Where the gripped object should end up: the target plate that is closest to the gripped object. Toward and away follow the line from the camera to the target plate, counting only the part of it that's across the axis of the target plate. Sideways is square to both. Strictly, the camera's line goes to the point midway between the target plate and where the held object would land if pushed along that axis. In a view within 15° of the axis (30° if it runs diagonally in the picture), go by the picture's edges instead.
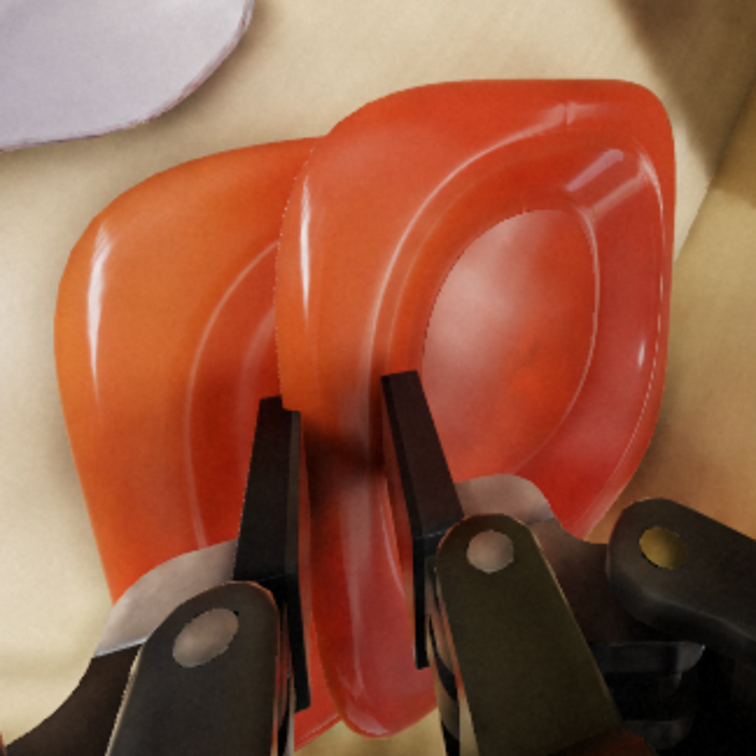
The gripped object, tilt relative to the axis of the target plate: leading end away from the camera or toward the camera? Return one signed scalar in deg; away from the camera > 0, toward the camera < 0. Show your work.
Leading end at (522, 339)
10 mm back along its center line: (549, 349)
If it were straight, that would be at (546, 349)
The difference has a component of 2.9 px away from the camera
At about 2.28 px/mm, that's 2.9 / 2.28 = 1.3 mm
Its rear end leans asin(1.3 / 10) = 7° that way, so its leading end points toward the camera
=> -7

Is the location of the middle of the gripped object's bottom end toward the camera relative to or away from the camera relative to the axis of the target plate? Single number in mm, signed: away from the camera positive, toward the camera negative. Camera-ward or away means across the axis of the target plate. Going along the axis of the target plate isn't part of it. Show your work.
Leading end at (522, 339), target plate at (443, 399)
Gap along the axis ≈ 11.9 mm
Pushed straight in, it lands at (496, 328)
Its miss has a component of 15.8 px away from the camera
Scale that way ≈ 2.37 px/mm
Offset = 15.8 / 2.37 = 6.7 mm
=> 6.7

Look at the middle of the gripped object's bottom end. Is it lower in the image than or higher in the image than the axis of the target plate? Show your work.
Leading end at (522, 339), target plate at (443, 399)
Gap along the axis ≈ 11.9 mm
Pushed straight in, it lands at (496, 328)
Its miss has a component of 87.2 px up in the image
Scale that way ≈ 3.42 px/mm
Offset = 87.2 / 3.42 = 25.5 mm
=> Higher
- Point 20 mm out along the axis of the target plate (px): (486, 427)
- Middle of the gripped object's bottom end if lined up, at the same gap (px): (468, 415)
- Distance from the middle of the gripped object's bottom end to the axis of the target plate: 26.3 mm
